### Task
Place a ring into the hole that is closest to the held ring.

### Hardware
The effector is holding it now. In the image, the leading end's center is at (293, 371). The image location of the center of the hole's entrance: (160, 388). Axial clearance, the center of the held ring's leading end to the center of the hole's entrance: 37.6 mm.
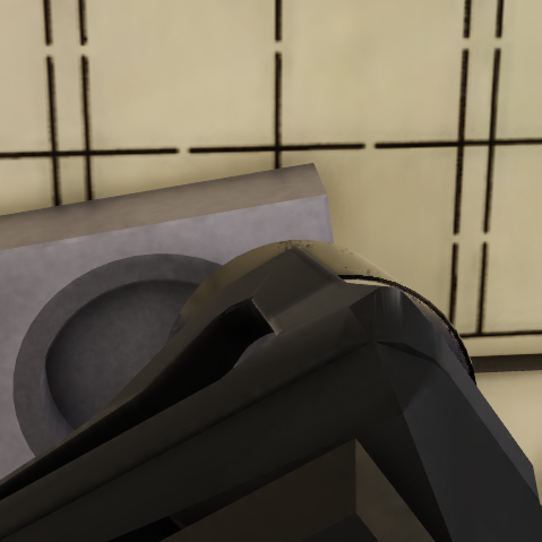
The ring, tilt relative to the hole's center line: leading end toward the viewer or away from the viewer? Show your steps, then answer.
Leading end at (293, 371)
10 mm back along its center line: (311, 392)
If it were straight, that would be at (300, 401)
The difference has a component of 7.4 px toward the viewer
At about 5.78 px/mm, that's 7.4 / 5.78 = 1.3 mm
Its back end leans asin(1.3 / 10) = 7° that way, so its leading end points away from the viewer
=> Away
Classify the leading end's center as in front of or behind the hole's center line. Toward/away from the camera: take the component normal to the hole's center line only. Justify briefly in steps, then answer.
Leading end at (293, 371), hole at (160, 388)
Gap along the axis ≈ 37.6 mm
Pushed straight in, it lands at (271, 278)
Its miss has a component of 95.2 px toward the viewer
Scale that way ≈ 4.66 px/mm
Offset = 95.2 / 4.66 = 20.4 mm
=> In front
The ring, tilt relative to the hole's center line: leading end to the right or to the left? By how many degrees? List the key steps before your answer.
Leading end at (293, 371)
10 mm back along its center line: (311, 392)
If it were straight, that would be at (300, 401)
The difference has a component of 12.2 px to the right
At about 6.48 px/mm, that's 12.2 / 6.48 = 1.9 mm
Its back end leans asin(1.9 / 10) = 11° that way, so its leading end points to the left
=> Left, 11 deg
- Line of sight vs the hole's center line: 29 deg
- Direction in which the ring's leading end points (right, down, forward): [-0.29, -0.13, 0.95]
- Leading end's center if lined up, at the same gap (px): (161, 499)
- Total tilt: 13 deg
